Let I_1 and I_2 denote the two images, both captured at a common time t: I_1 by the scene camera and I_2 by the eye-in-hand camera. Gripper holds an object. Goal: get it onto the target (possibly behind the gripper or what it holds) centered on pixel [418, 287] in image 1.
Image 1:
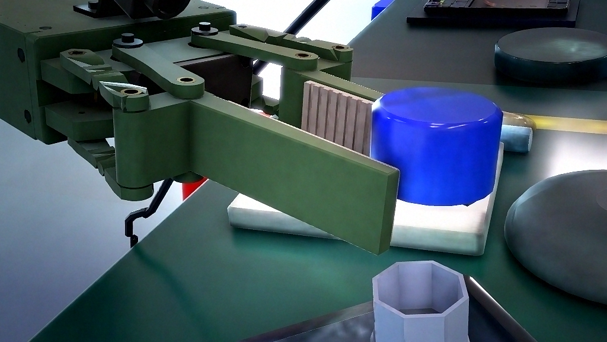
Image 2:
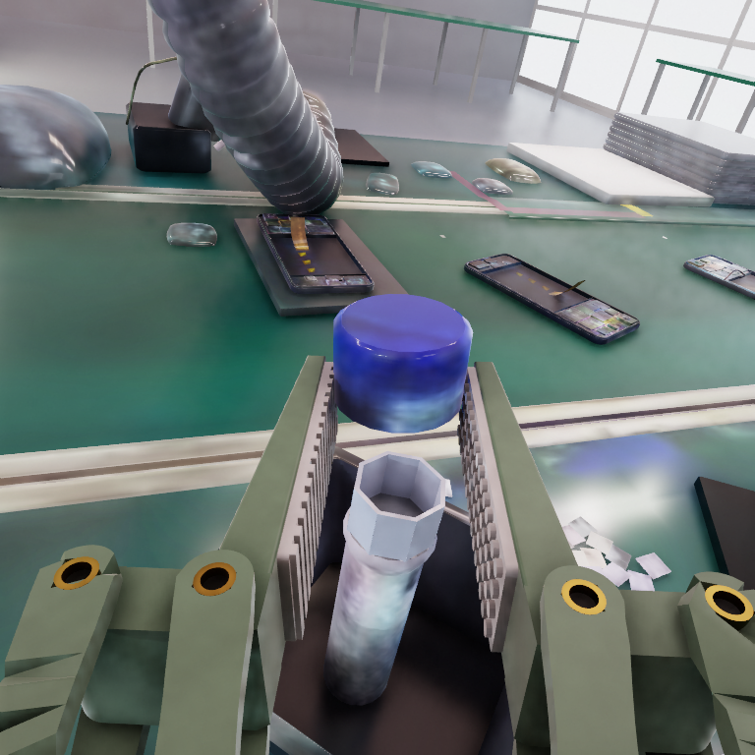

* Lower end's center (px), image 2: (397,393)
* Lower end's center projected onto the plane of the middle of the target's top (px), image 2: (378,481)
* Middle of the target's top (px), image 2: (401,484)
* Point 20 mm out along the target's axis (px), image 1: (418,229)
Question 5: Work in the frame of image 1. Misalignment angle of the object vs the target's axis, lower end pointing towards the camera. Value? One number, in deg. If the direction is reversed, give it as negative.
4
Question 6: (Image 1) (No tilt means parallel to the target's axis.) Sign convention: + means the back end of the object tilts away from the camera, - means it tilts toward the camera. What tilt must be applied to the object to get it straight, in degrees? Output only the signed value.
-4
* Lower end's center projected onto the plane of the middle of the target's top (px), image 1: (430,276)
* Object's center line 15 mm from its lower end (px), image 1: (435,127)
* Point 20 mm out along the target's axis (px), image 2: (413,433)
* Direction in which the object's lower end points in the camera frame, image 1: [0.00, 0.92, 0.40]
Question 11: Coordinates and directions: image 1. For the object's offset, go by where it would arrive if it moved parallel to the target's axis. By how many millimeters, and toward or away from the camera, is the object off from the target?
5.7 mm away from the camera.
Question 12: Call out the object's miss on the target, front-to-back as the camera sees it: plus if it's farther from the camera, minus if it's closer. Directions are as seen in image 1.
+5.7 mm
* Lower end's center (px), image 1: (430,178)
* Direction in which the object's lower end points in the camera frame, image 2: [-0.05, 0.84, 0.55]
